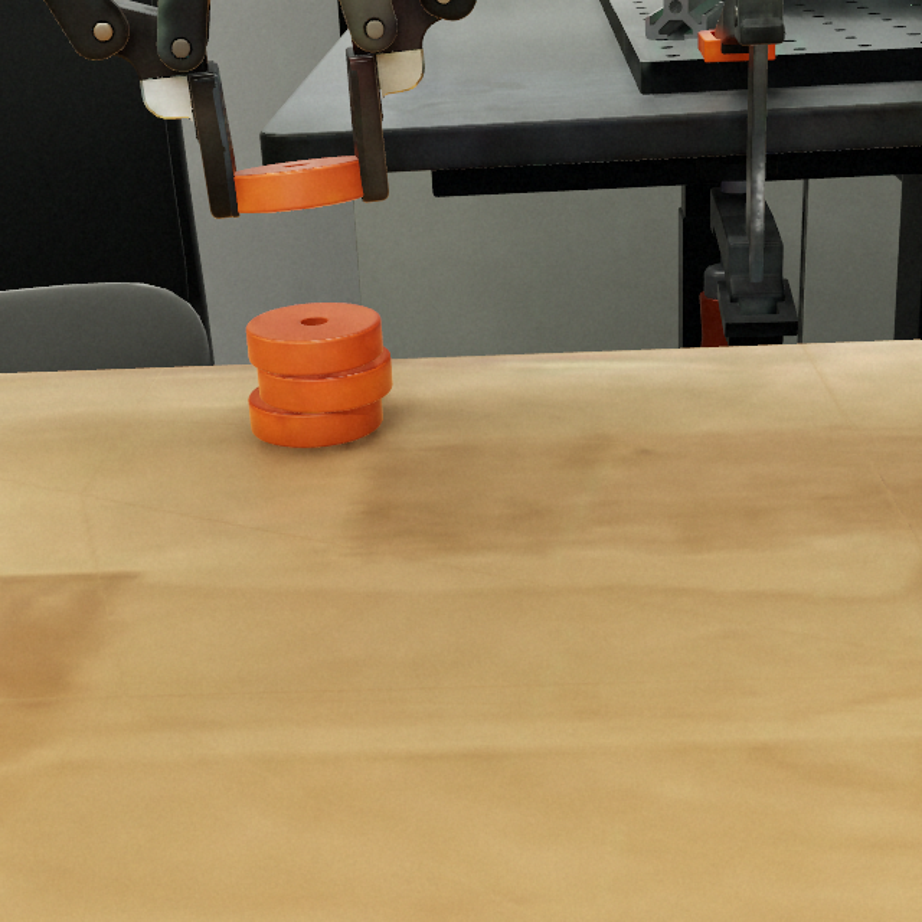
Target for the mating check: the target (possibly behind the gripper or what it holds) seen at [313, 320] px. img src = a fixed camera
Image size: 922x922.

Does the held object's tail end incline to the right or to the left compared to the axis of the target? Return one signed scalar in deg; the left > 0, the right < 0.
+3.4
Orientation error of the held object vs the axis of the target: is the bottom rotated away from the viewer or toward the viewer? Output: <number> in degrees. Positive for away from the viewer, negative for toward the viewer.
-7.2
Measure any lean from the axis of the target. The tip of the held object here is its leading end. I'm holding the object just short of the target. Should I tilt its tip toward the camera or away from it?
Away from the camera.
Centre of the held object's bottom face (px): [301, 203]
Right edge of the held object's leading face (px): [370, 194]
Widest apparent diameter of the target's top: 137 px
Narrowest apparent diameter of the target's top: 39 px
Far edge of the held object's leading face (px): [301, 197]
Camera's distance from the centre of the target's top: 42.0 cm
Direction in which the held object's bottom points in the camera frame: [0.12, 0.96, 0.26]
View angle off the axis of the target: 73.4 degrees
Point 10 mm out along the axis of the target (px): [310, 285]
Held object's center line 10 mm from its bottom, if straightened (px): [298, 166]
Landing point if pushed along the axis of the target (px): [311, 320]
